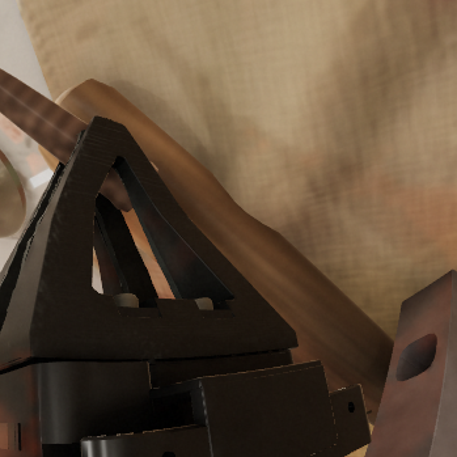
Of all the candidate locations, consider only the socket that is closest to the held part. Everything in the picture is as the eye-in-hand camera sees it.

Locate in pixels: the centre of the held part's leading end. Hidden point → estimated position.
(142, 191)
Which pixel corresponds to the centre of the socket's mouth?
(416, 357)
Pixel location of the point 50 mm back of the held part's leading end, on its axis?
(16, 101)
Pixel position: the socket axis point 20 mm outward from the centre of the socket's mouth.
(382, 331)
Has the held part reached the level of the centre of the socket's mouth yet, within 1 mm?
no
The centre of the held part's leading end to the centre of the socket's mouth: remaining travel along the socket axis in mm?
118.8 mm
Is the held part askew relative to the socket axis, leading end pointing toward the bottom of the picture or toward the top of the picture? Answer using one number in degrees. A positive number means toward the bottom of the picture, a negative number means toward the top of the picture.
-2
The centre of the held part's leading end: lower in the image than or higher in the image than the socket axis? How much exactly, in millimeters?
lower, 10.7 mm
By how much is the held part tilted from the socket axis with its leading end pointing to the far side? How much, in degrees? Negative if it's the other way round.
15
